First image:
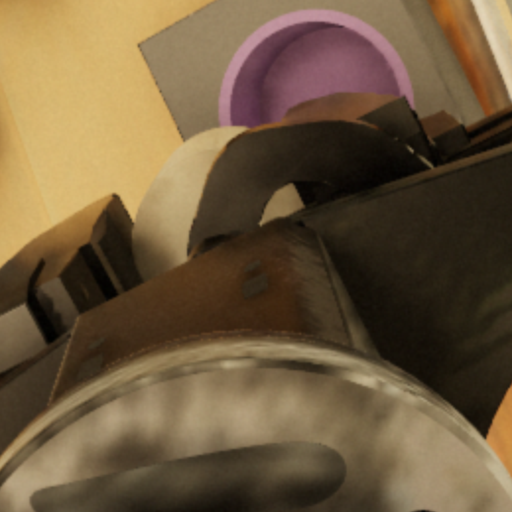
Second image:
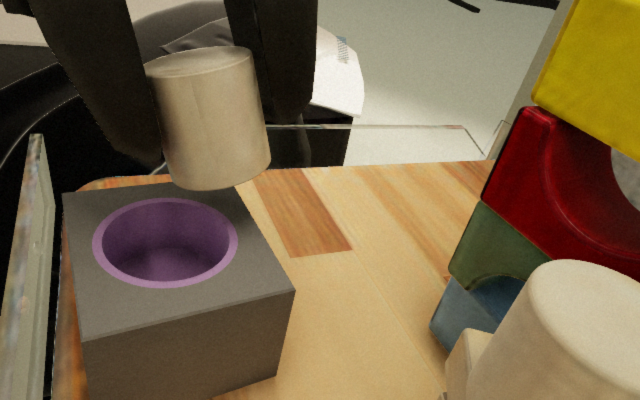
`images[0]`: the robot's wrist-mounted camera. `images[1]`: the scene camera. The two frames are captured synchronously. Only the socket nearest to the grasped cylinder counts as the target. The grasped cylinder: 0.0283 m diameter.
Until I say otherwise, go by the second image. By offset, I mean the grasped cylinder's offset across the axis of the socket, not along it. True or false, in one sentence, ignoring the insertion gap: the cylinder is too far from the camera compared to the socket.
True, it is too far from the camera.
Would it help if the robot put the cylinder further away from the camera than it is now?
No
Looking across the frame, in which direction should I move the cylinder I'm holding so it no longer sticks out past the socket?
To the left.
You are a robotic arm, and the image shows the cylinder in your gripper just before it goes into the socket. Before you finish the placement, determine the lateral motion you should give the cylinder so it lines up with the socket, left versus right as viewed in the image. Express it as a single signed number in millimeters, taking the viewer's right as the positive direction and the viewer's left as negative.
-13.3 mm
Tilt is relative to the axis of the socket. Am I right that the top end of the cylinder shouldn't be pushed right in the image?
No
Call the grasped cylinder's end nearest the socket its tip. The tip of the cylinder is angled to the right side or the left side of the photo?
It is angled to the right side.
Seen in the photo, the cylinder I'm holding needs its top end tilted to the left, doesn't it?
No
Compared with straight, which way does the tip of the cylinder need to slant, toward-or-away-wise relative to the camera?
Away from the camera
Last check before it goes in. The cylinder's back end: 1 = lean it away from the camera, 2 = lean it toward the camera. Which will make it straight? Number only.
2
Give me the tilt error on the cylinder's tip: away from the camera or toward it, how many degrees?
Toward the camera, 8°
